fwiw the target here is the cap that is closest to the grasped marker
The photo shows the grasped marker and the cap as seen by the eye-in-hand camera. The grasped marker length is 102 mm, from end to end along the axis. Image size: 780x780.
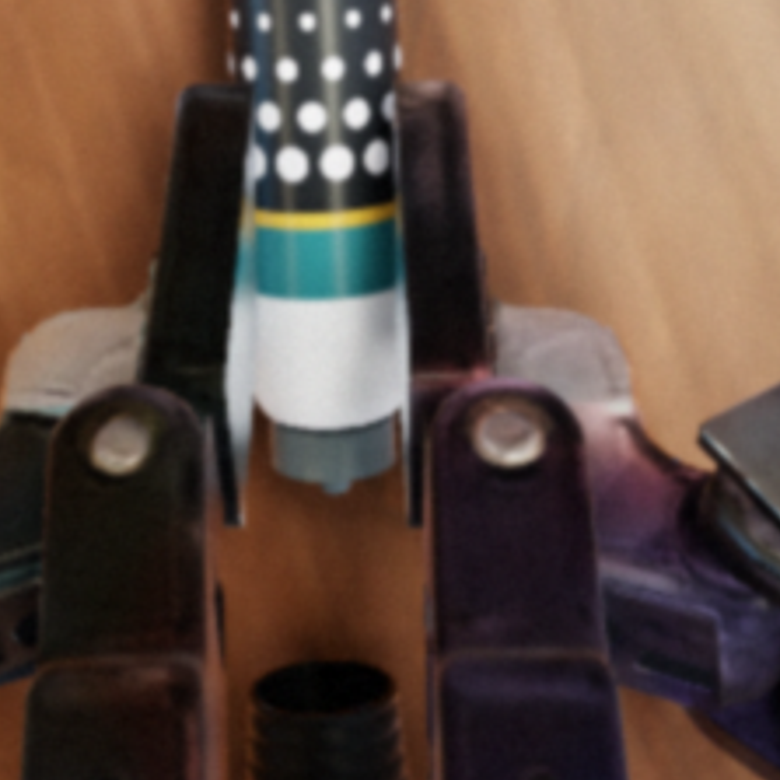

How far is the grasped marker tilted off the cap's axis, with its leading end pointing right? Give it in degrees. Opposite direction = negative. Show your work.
Leading end at (335, 493)
30 mm back along its center line: (321, 208)
If it were straight, that would be at (320, 203)
The difference has a component of 0.8 px right
At about 9.98 px/mm, that's 0.8 / 9.98 = 0.1 mm
Its rear end leans asin(0.1 / 30) = 0° that way
Answer: 0
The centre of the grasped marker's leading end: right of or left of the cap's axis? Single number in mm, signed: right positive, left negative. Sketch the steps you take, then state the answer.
Leading end at (335, 493), cap at (322, 686)
Gap along the axis ≈ 20.0 mm
Pushed straight in, it lands at (345, 682)
Its miss has a component of 23.7 px right
Scale that way ≈ 9.68 px/mm
Offset = 23.7 / 9.68 = 2.4 mm
Answer: 2.4
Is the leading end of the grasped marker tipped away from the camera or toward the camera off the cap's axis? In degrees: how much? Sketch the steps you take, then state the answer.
If it were straight, the grasped marker would be seen about 74° from end-on
It's seen about 68° from end-on
Its rear end leans 74 - 68 = 6° toward the camera, so its leading end points away from the camera
Answer: away, 6°
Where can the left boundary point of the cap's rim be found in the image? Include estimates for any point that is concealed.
(253, 690)
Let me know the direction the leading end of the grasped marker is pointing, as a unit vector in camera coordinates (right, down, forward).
[0.05, 0.98, 0.19]
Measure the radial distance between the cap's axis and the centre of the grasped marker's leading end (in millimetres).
2.6 mm
